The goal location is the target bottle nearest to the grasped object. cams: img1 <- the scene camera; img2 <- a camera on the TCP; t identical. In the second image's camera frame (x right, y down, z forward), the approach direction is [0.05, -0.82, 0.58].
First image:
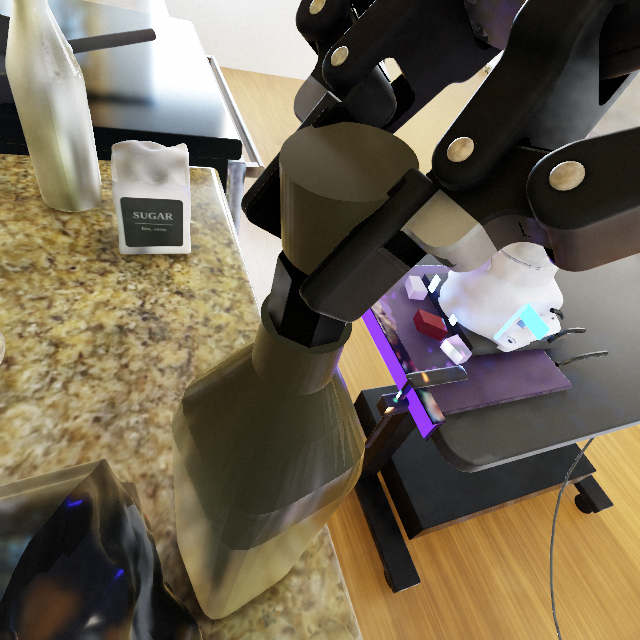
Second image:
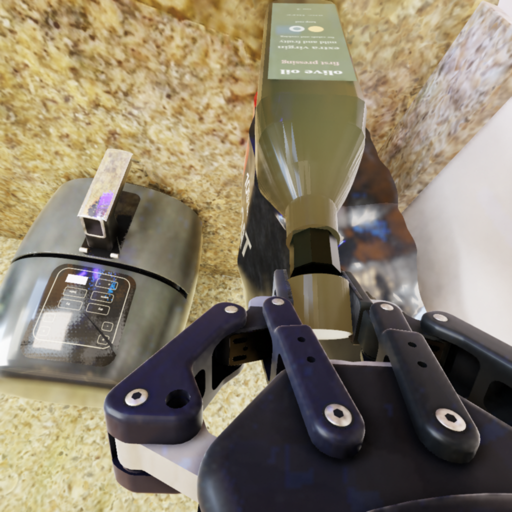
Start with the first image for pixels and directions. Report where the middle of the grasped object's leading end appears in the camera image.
(338, 241)
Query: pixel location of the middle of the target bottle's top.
(324, 263)
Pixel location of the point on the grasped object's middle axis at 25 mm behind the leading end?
(349, 159)
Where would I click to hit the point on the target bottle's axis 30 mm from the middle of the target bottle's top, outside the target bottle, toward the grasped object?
(355, 164)
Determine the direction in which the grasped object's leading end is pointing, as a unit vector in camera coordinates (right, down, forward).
[-0.06, 0.59, 0.80]
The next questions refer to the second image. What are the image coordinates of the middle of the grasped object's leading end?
(315, 283)
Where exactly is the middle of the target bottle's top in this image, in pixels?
(315, 275)
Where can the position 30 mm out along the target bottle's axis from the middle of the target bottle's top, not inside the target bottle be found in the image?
(319, 330)
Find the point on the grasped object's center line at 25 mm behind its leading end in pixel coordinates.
(317, 333)
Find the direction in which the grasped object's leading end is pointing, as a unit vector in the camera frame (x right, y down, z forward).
[0.04, -0.92, 0.39]
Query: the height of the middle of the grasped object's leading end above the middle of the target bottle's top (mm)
7 mm
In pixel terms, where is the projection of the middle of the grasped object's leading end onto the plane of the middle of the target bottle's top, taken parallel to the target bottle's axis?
(315, 272)
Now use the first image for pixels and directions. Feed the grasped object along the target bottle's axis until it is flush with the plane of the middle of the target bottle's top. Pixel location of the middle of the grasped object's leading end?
(332, 259)
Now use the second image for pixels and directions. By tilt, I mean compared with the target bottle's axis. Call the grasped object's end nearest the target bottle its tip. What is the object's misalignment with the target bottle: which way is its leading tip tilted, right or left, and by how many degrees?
Right, 2 degrees
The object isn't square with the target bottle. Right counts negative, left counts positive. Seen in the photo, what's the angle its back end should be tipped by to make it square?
-2°
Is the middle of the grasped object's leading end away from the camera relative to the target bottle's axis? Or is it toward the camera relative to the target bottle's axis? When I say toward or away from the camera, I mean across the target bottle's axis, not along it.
toward
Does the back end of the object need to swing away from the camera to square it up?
No
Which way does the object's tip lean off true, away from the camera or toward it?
Toward
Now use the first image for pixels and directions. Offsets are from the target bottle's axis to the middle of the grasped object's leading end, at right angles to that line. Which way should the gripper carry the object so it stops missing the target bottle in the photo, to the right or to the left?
It should carry it to the left.
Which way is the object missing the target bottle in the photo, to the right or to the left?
It's missing it to the right.
